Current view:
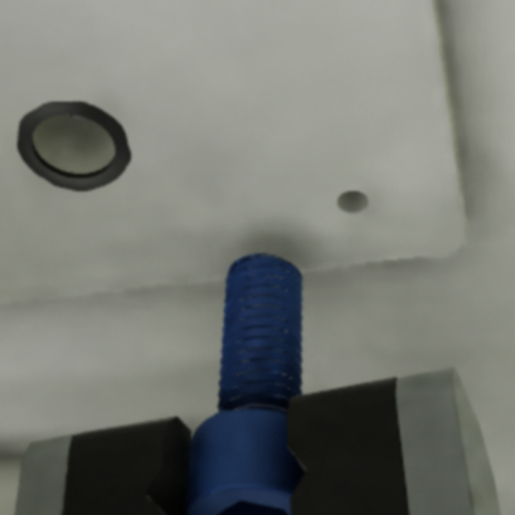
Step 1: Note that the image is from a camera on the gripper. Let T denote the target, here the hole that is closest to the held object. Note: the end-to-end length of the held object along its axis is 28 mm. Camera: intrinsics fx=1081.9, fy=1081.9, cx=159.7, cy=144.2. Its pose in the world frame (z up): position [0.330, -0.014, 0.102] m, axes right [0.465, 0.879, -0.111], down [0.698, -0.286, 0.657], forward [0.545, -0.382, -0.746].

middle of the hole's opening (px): (73, 147)
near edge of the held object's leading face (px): (270, 251)
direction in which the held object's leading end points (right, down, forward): [0.10, -0.70, 0.70]
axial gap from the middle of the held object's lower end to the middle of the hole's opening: 6.9 mm
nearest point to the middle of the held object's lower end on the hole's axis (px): (61, 191)
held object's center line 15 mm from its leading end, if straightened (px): (258, 390)
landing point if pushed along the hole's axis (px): (266, 229)
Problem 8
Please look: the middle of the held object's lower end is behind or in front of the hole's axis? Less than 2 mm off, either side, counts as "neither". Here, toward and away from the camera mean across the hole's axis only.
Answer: behind
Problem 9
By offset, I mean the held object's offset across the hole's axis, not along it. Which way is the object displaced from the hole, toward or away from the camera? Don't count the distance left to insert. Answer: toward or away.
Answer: away
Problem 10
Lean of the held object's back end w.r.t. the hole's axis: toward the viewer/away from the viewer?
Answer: away
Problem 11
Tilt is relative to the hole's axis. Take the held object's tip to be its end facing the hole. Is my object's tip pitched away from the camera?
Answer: No.
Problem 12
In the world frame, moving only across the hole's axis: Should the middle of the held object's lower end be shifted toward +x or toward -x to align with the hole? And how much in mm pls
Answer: 19.1 mm -x
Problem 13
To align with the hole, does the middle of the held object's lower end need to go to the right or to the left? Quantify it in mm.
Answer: 22.4 mm left
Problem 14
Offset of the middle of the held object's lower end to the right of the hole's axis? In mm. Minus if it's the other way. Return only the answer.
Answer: 22.4
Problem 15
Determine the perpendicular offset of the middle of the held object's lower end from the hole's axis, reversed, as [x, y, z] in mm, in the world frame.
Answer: [-19.1, -14.2, 0.0]
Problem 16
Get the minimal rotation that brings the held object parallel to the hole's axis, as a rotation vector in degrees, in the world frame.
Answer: [-1, -4, 0]
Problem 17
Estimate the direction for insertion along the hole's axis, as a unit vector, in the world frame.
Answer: [0.00, 0.00, -1.00]
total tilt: 3.7°
